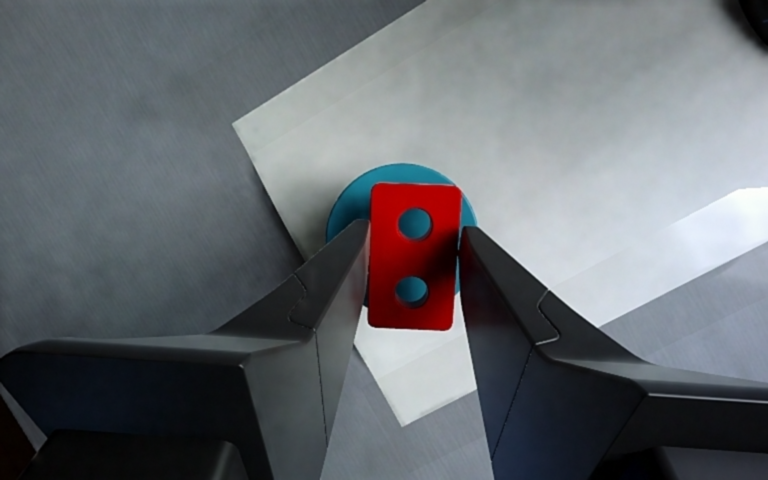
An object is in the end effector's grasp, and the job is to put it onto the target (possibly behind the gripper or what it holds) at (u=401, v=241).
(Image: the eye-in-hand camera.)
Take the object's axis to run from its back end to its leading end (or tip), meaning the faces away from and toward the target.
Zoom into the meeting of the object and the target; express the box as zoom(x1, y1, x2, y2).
zoom(290, 90, 590, 390)
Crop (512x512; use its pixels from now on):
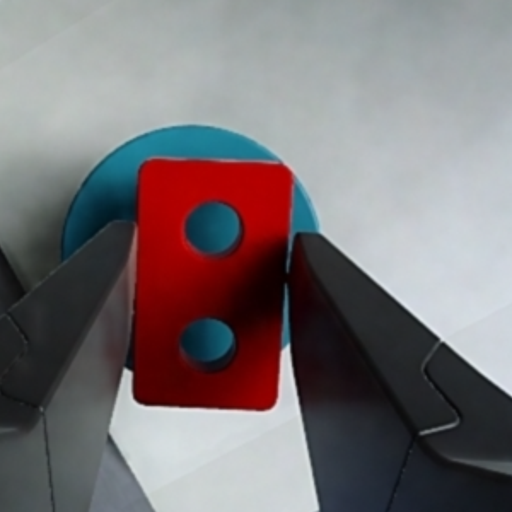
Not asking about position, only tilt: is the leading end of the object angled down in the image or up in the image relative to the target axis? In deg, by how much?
up, 5.6°
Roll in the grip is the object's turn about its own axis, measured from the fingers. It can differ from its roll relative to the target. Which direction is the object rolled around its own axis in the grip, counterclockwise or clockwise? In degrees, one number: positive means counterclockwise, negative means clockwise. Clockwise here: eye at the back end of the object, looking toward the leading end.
0.9
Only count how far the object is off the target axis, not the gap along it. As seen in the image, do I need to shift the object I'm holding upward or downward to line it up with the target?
upward
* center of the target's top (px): (190, 258)
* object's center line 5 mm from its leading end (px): (209, 287)
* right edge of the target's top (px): (324, 259)
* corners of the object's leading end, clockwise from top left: (140, 156), (288, 161), (272, 397), (133, 391)
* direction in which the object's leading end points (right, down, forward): [0.03, -0.19, 0.98]
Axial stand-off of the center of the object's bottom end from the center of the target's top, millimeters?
Unclear from nearly end-on: roughly 7 to 21 mm. A side view would settle it.
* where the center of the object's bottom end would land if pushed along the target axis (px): (208, 273)
